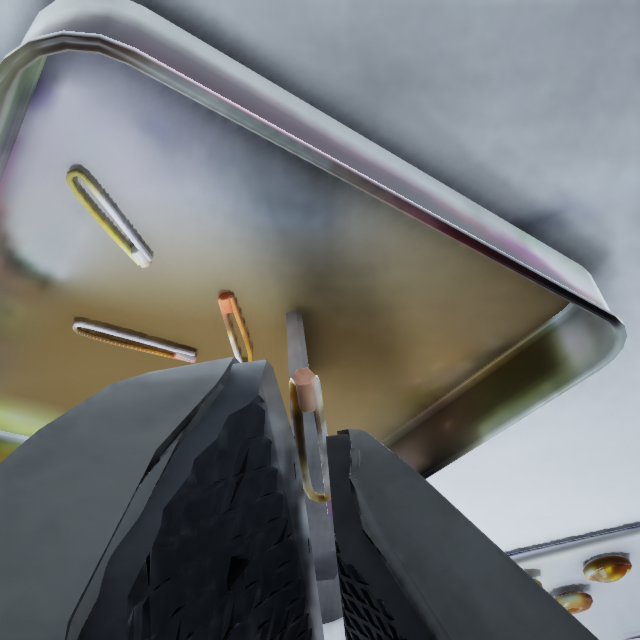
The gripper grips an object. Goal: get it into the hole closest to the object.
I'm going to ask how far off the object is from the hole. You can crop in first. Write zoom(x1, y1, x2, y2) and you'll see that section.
zoom(180, 320, 500, 640)
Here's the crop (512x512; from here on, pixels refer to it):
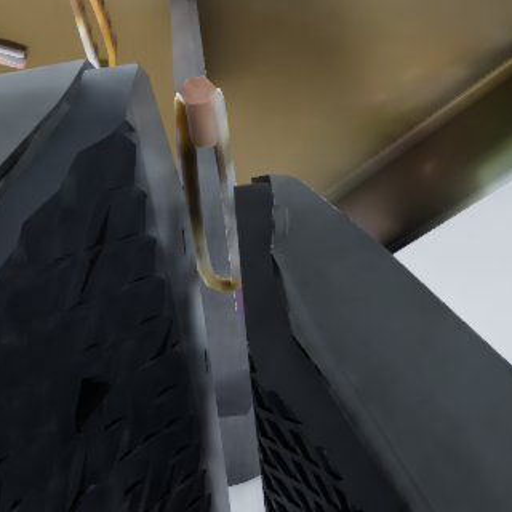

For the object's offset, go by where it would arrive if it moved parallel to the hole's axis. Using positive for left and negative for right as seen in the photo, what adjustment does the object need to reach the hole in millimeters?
+2.1 mm

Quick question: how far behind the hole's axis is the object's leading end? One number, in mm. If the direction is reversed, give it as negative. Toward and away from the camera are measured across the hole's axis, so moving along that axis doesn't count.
+4.1
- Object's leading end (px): (226, 289)
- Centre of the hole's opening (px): (217, 394)
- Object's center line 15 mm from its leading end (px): (214, 201)
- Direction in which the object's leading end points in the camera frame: [0.06, 0.65, 0.76]
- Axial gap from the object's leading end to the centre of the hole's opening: 13.1 mm
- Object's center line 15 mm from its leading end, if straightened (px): (216, 201)
